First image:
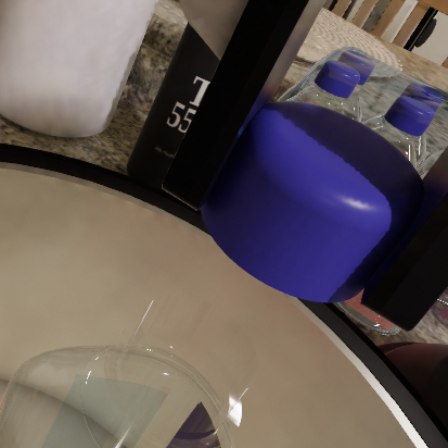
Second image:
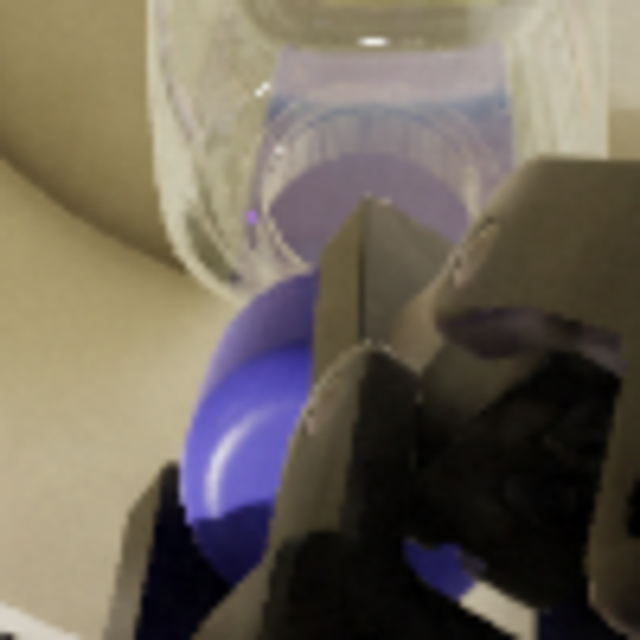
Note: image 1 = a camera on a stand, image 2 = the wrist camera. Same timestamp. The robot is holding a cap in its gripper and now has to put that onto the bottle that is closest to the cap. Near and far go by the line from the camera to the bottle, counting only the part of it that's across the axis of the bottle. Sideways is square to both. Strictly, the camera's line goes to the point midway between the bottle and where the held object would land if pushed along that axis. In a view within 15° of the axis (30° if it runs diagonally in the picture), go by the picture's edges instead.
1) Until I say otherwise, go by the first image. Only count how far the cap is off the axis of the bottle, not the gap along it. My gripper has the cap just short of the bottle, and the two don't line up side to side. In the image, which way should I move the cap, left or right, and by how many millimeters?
Left, 1.8 mm
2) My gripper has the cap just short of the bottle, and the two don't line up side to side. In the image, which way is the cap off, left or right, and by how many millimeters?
Right, 1.8 mm
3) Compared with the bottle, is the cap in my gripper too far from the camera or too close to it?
It's too far from the camera.
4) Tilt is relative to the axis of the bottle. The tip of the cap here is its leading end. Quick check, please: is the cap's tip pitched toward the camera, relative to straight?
No
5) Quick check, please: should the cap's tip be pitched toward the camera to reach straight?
Yes
